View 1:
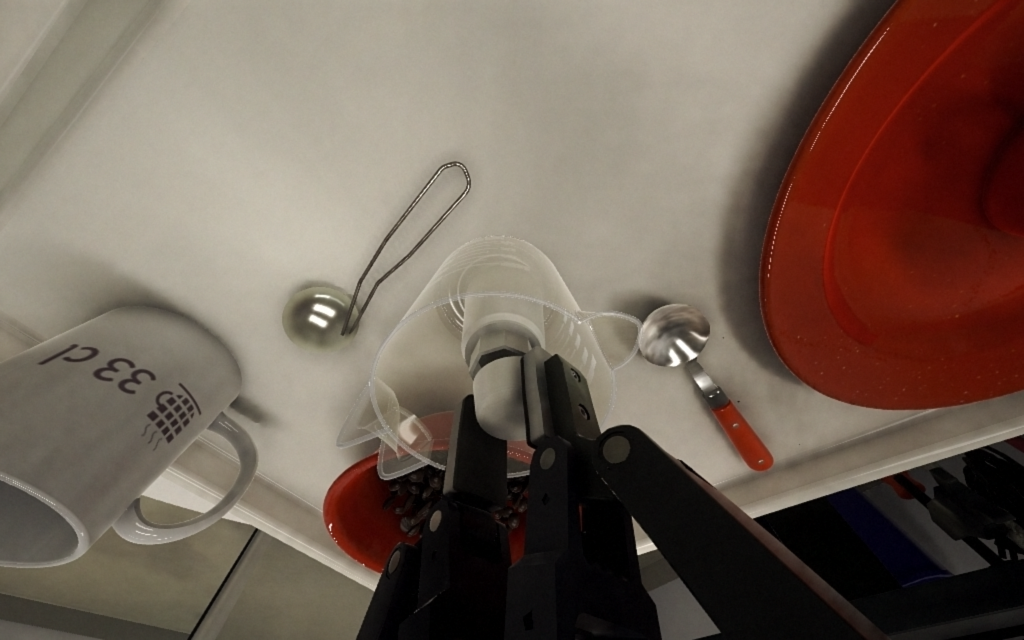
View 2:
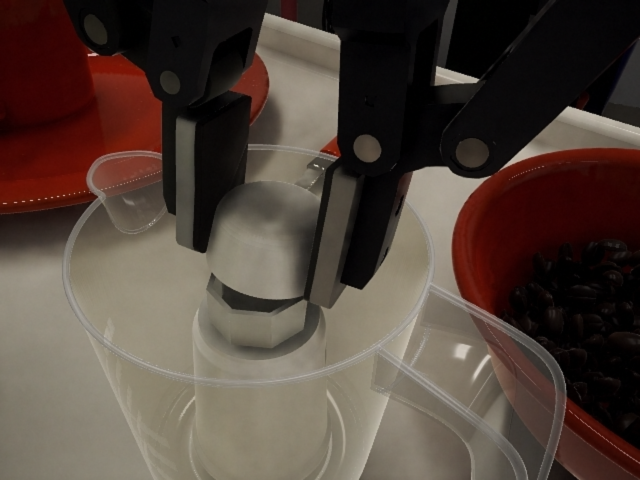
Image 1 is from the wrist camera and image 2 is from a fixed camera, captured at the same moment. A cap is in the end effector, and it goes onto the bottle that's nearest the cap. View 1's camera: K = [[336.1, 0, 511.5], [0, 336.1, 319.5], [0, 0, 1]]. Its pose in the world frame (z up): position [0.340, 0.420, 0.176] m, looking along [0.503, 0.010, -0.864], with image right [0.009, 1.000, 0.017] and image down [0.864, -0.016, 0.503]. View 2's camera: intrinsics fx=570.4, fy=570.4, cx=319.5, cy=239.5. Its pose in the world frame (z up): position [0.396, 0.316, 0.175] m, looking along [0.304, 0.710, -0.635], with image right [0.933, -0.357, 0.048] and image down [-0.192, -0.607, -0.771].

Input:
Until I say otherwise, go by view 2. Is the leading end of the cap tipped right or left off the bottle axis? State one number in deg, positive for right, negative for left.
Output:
-7
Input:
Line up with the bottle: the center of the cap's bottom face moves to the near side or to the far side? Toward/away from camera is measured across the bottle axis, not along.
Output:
Near side
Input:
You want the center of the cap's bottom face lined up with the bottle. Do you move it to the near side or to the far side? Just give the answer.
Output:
Near side
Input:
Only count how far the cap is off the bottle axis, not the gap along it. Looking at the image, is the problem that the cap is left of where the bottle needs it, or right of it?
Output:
It's right of it.
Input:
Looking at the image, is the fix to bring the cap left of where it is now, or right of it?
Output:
The fix is to bring it left.
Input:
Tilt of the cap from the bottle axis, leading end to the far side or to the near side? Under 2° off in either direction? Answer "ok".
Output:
Near side
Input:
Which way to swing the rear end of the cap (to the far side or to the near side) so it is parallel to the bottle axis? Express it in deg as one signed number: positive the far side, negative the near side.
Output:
-3
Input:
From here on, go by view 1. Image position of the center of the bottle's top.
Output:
[503, 373]
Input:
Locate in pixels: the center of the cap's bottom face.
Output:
[514, 386]
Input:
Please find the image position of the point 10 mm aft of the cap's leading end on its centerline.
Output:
[516, 407]
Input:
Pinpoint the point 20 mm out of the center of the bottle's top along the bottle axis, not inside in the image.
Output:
[502, 411]
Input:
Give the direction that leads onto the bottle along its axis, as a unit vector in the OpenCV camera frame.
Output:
[-0.02, -0.50, 0.86]
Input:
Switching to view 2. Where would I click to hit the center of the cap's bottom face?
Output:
[269, 257]
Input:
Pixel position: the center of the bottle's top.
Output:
[258, 279]
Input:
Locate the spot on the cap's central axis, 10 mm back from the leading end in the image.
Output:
[274, 225]
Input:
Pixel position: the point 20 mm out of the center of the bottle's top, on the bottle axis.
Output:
[256, 216]
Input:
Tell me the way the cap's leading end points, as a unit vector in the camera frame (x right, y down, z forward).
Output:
[-0.16, 0.80, 0.57]
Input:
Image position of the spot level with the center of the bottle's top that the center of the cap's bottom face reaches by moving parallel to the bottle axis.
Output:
[269, 265]
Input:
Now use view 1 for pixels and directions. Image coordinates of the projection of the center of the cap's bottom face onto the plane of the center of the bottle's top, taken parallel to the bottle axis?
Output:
[514, 381]
